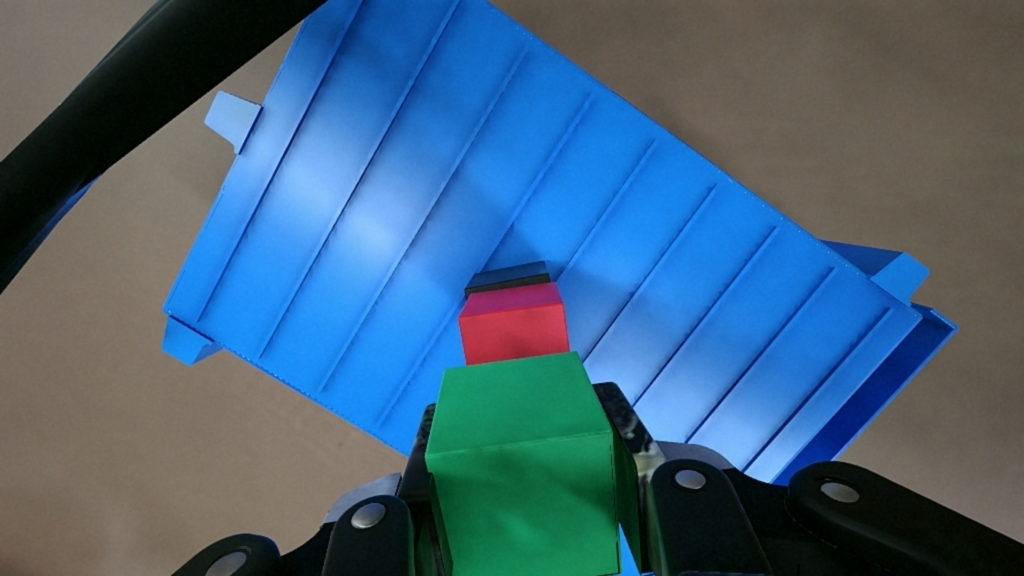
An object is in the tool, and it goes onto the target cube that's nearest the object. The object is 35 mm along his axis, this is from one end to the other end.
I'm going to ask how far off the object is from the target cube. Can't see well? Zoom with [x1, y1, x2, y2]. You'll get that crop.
[410, 240, 720, 550]
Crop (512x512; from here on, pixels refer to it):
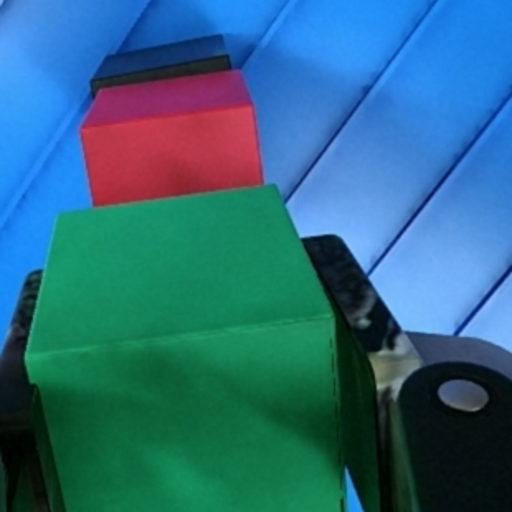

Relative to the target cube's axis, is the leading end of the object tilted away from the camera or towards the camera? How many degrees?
towards, 4.2°

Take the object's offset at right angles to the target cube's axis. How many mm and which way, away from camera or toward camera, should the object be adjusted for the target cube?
5.2 mm toward the camera.

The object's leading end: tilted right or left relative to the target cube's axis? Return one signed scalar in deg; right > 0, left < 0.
-4.3
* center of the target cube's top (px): [178, 198]
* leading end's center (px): [179, 292]
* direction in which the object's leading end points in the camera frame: [-0.05, -0.28, 0.96]
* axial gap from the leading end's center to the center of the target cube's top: 28.1 mm
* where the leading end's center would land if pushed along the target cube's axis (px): [181, 223]
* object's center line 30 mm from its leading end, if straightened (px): [176, 413]
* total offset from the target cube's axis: 5.3 mm
